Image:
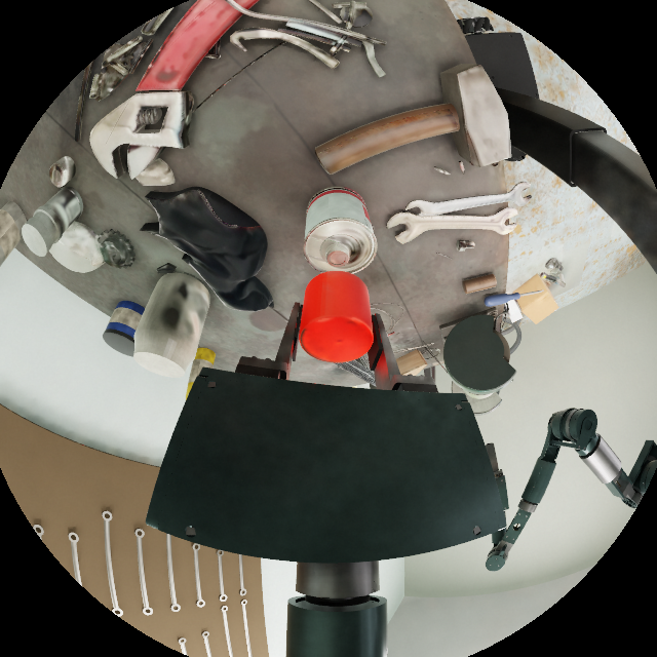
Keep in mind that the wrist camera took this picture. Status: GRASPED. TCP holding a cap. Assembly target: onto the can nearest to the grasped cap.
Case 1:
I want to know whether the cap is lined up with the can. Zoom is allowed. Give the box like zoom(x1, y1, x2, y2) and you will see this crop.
zoom(260, 220, 440, 400)
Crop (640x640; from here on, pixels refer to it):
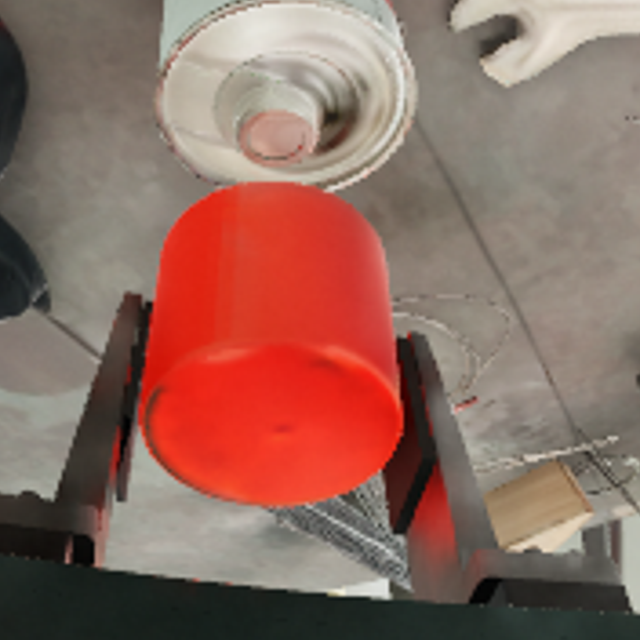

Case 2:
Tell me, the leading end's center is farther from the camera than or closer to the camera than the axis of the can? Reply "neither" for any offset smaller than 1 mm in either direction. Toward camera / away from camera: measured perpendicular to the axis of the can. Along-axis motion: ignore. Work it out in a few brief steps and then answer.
Leading end at (272, 274), can at (276, 139)
Gap along the axis ≈ 34.2 mm
Pushed straight on, it lands at (267, 180)
Its miss has a component of 40.2 px farther from the camera
Scale that way ≈ 2.76 px/mm
Offset = 40.2 / 2.76 = 14.6 mm
=> Farther

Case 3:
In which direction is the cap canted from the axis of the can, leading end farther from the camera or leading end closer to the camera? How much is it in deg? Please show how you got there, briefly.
Leading end at (272, 274)
50 mm back along its center line: (270, 430)
If it were straight, that would be at (282, 450)
The difference has a component of 18.6 px closer to the camera
At about 2.35 px/mm, that's 18.6 / 2.35 = 7.9 mm
Its back end leans asin(7.9 / 50) = 9° that way, so its leading end points farther from the camera
=> Farther, 9°

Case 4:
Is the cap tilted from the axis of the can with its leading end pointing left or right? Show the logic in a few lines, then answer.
Leading end at (272, 274)
50 mm back along its center line: (270, 430)
If it were straight, that would be at (282, 450)
The difference has a component of 10.5 px left
At about 4.72 px/mm, that's 10.5 / 4.72 = 2.2 mm
Its back end leans asin(2.2 / 50) = 3° that way, so its leading end points right
=> Right

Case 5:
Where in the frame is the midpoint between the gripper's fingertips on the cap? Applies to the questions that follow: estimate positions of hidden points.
(269, 357)

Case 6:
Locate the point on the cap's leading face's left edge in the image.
(160, 278)

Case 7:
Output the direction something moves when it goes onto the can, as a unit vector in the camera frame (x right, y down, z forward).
[-0.02, -0.83, 0.55]

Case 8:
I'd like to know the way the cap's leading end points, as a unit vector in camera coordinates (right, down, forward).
[0.03, -0.74, 0.67]
